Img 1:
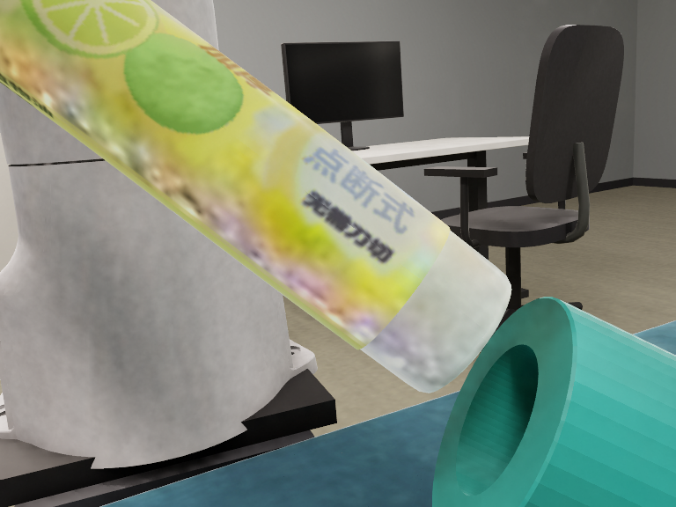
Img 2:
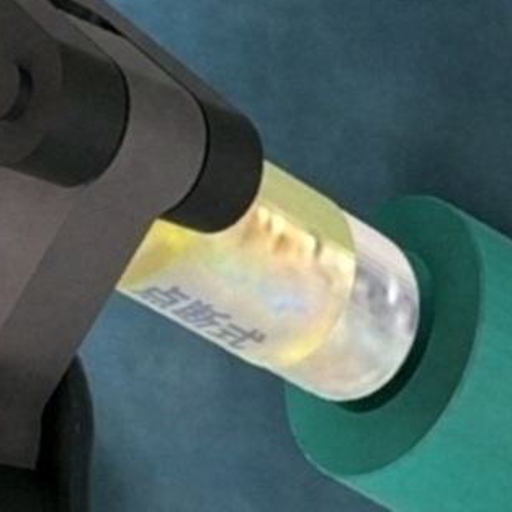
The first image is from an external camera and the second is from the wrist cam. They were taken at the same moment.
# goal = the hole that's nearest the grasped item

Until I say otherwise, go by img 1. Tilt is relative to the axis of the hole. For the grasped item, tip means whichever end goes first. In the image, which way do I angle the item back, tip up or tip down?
Tip up
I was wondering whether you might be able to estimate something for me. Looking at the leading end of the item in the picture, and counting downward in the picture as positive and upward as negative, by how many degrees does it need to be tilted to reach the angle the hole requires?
-12°
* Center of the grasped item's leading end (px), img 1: x=466, y=336
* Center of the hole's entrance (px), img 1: x=493, y=417
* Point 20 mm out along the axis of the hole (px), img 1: x=420, y=383
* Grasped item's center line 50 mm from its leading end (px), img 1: x=303, y=213
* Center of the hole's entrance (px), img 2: x=373, y=326
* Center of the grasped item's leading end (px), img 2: x=353, y=316
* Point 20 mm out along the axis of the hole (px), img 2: x=298, y=284
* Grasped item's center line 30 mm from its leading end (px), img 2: x=246, y=255
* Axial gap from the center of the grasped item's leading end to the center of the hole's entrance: 14.5 mm
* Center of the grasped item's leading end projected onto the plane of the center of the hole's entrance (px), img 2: x=411, y=349
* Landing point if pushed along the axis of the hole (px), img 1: x=519, y=361
